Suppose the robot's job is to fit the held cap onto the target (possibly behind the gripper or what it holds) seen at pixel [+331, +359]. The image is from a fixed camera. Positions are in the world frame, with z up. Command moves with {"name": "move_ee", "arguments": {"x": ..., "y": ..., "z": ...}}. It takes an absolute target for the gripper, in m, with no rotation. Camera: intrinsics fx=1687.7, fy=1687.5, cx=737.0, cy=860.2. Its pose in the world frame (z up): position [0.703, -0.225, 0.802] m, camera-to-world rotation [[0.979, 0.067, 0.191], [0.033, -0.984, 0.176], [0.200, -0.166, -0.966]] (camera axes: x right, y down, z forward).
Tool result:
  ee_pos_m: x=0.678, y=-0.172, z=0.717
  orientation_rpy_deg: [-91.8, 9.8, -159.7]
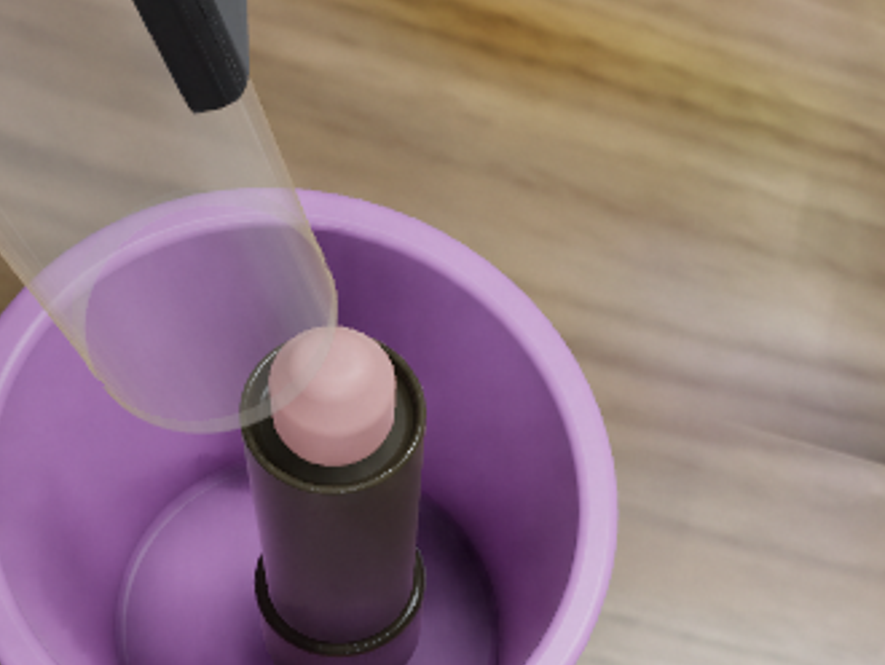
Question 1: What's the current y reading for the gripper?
-0.172 m
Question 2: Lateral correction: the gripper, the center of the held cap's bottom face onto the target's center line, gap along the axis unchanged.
{"name": "move_ee", "arguments": {"x": 0.687, "y": -0.173, "z": 0.717}}
